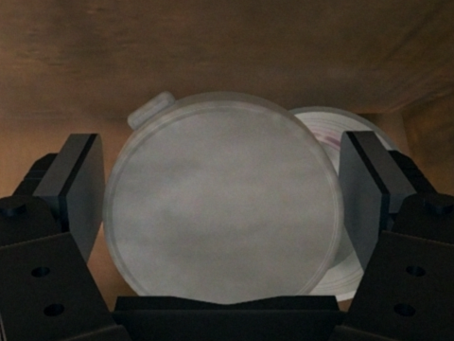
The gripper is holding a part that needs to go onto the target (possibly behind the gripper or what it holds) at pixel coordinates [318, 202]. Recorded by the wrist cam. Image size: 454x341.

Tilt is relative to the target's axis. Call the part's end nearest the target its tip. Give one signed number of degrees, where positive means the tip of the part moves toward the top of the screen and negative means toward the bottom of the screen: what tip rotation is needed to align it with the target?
-22.5

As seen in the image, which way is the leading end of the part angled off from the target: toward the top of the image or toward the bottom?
top

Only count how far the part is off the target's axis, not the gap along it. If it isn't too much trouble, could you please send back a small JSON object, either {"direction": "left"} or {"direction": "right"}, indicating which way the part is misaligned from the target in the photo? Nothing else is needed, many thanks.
{"direction": "left"}

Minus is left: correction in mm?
25.4 mm
